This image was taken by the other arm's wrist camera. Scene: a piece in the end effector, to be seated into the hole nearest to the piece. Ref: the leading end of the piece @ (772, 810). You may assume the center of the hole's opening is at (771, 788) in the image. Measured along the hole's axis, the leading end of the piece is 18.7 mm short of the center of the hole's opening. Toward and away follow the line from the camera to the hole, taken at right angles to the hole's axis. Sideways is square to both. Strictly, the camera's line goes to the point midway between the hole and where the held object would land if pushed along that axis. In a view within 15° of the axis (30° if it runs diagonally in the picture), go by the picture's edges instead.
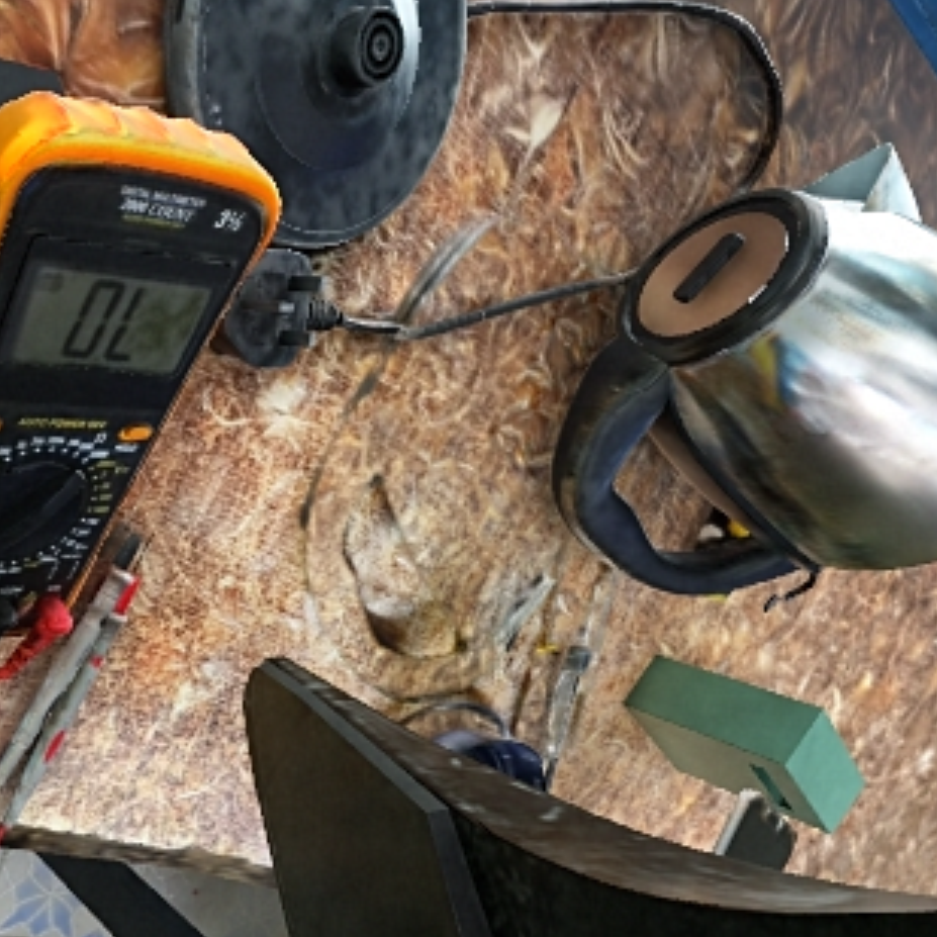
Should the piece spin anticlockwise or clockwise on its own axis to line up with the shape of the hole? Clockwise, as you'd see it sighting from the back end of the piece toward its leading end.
Clockwise

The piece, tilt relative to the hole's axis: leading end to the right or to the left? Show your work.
Leading end at (772, 810)
30 mm back along its center line: (751, 852)
If it were straight, that would be at (745, 849)
The difference has a component of 6.6 px to the right
At about 2.11 px/mm, that's 6.6 / 2.11 = 3.1 mm
Its back end leans asin(3.1 / 30) = 6° that way, so its leading end points to the left
Final answer: Left

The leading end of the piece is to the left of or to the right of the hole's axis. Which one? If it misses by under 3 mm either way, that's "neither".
Right
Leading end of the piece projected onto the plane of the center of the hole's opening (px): (789, 785)
